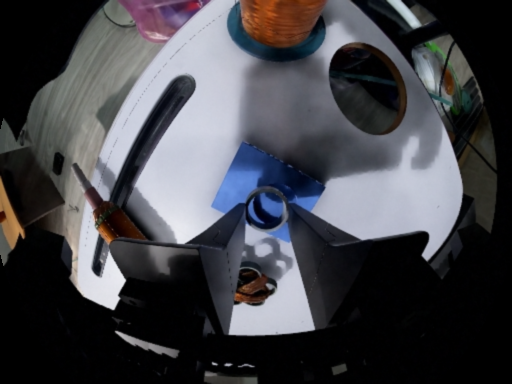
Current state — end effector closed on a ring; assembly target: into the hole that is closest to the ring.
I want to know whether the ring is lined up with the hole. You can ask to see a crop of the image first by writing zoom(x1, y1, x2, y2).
zoom(190, 140, 320, 270)
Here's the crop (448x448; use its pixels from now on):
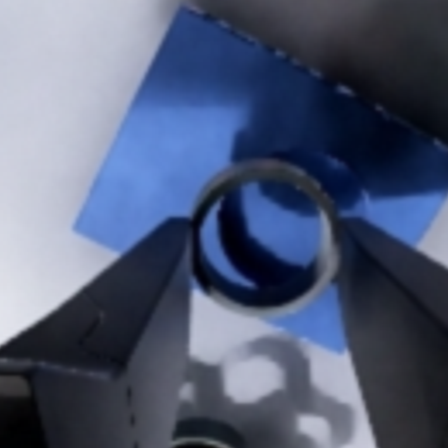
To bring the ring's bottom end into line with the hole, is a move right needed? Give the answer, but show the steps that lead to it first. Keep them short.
Leading end at (261, 229), hole at (295, 224)
Gap along the axis ≈ 7.8 mm
Pushed straight in, it lands at (259, 215)
Its miss has a component of 33.6 px left
Scale that way ≈ 5.01 px/mm
Offset = 33.6 / 5.01 = 6.7 mm
Answer: yes
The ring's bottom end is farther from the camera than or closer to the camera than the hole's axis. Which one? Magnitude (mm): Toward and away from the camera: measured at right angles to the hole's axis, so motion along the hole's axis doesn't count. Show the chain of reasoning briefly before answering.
Leading end at (261, 229), hole at (295, 224)
Gap along the axis ≈ 7.8 mm
Pushed straight in, it lands at (259, 215)
Its miss has a component of 16.6 px closer to the camera
Scale that way ≈ 4.66 px/mm
Offset = 16.6 / 4.66 = 3.6 mm
Answer: closer, 3.6 mm
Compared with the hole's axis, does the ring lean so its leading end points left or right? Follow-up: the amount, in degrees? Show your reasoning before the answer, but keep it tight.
Leading end at (261, 229)
10 mm back along its center line: (265, 245)
If it were straight, that would be at (264, 251)
The difference has a component of 3.0 px right
At about 5.82 px/mm, that's 3.0 / 5.82 = 0.5 mm
Its rear end leans asin(0.5 / 10) = 3° that way, so its leading end points left
Answer: left, 3 deg
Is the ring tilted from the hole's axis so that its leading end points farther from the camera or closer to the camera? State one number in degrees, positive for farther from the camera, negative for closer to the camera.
6
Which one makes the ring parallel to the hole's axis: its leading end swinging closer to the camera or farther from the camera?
closer
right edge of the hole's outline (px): (371, 209)
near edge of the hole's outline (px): (282, 150)
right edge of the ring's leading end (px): (332, 214)
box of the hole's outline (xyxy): [217, 149, 371, 294]
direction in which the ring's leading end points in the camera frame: [-0.02, -0.20, 0.98]
